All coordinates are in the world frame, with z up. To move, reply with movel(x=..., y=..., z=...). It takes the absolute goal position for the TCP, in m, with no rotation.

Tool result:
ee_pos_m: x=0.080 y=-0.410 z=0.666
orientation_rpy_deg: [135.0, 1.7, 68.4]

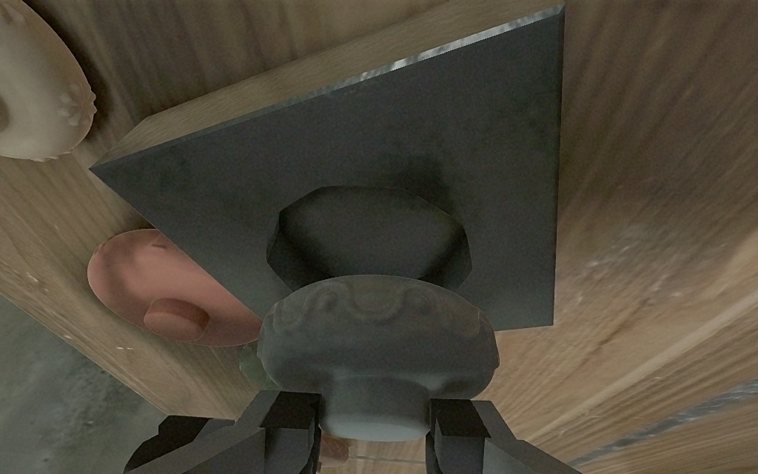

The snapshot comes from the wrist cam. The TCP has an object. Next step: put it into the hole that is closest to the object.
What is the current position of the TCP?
x=0.080 y=-0.410 z=0.666
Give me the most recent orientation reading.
[135.0, 1.7, 68.4]
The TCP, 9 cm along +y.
movel(x=0.080, y=-0.320, z=0.666)
